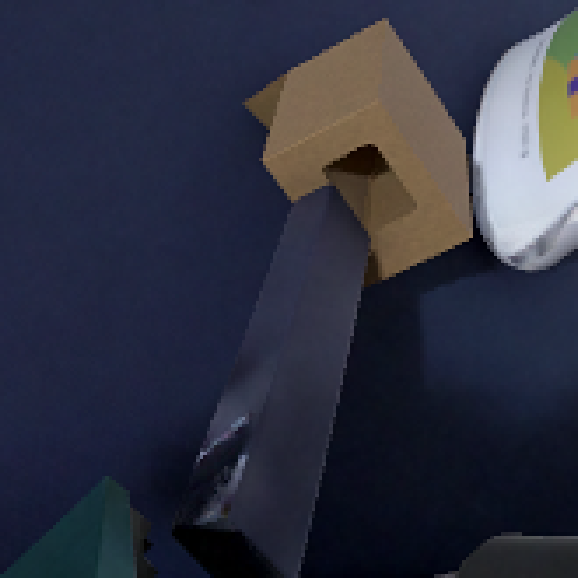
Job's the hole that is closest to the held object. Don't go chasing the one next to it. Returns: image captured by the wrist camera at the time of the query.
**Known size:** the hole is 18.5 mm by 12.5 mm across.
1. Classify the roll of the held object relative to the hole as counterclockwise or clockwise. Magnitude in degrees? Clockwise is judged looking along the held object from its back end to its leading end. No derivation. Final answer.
0 degrees
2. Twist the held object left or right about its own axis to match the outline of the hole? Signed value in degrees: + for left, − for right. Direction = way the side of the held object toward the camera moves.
0
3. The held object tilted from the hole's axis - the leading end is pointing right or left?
right
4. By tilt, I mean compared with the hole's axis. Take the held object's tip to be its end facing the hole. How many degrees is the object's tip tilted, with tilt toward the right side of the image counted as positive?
3°
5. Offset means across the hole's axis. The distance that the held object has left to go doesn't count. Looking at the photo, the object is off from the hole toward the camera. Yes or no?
No
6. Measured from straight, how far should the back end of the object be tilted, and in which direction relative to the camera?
3°, away from the camera
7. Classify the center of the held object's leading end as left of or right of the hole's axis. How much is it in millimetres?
left, 6.6 mm
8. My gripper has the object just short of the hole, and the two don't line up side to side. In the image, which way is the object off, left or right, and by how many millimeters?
Left, 6.6 mm
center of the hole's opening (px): [370, 188]
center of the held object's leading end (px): [333, 219]
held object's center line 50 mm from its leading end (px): [289, 372]
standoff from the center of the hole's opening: 1.7 mm
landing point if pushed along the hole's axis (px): [333, 215]
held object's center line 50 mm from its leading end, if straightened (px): [307, 387]
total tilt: 5 degrees
